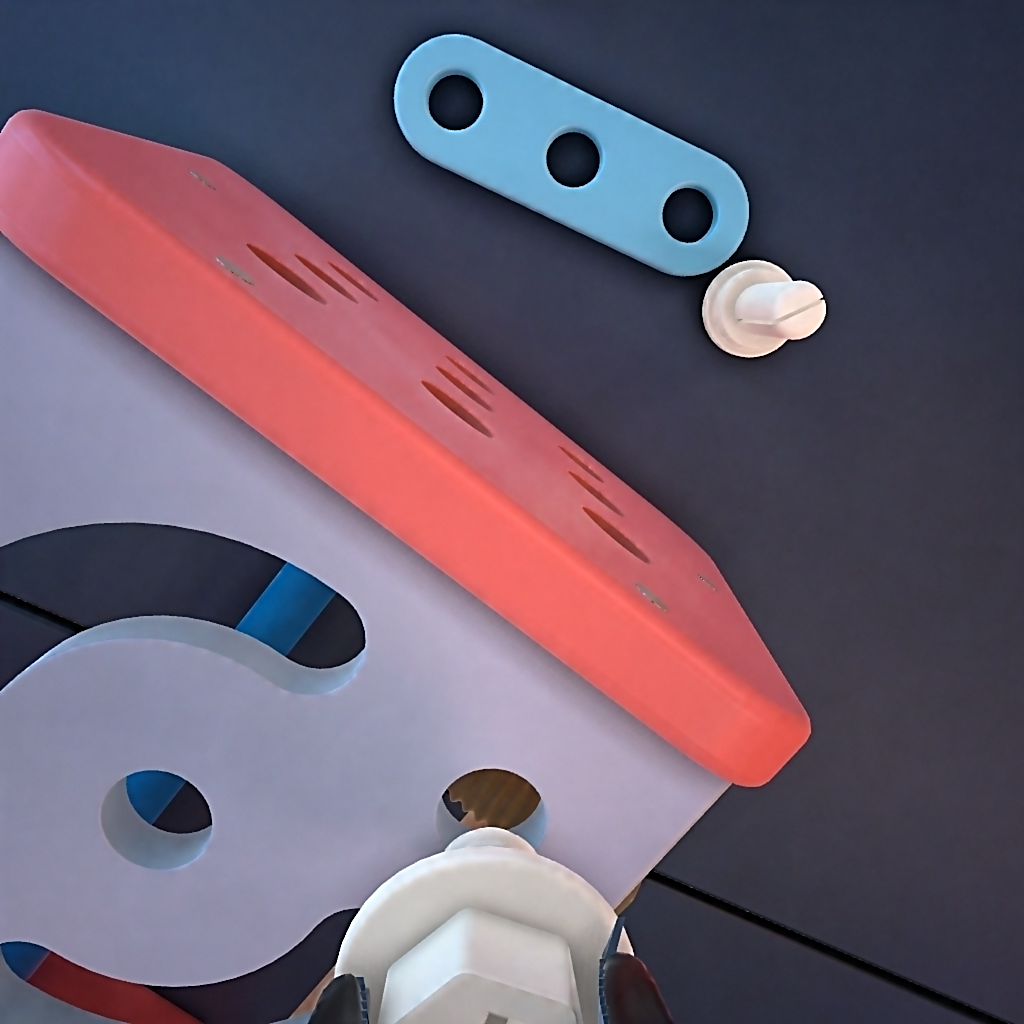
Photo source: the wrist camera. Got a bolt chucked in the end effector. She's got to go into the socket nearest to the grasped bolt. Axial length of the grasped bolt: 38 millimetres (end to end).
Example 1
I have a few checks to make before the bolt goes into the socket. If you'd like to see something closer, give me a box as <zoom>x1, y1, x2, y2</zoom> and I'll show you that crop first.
<zoom>220, 584, 660, 1024</zoom>
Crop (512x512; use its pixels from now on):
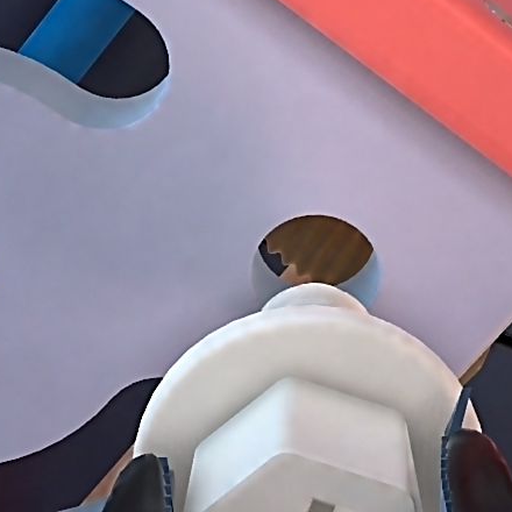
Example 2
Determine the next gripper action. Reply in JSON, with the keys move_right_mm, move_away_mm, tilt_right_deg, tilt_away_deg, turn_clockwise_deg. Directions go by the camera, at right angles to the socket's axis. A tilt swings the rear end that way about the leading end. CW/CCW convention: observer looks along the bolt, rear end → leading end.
{"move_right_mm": 0.3, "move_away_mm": -4.0, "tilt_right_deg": 0, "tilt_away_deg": 4, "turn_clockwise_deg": 0}
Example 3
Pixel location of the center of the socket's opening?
(315, 273)
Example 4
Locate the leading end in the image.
(311, 330)
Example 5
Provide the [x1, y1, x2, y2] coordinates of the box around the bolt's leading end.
[256, 278, 366, 381]
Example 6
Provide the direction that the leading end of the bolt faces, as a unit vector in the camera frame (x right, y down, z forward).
[-0.01, -0.15, 0.99]
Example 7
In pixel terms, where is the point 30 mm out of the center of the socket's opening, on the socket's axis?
(310, 446)
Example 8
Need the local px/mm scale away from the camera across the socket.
7.5
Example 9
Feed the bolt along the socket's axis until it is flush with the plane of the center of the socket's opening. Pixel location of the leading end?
(312, 303)
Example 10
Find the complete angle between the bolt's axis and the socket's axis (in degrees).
4
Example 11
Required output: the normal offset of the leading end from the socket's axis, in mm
4
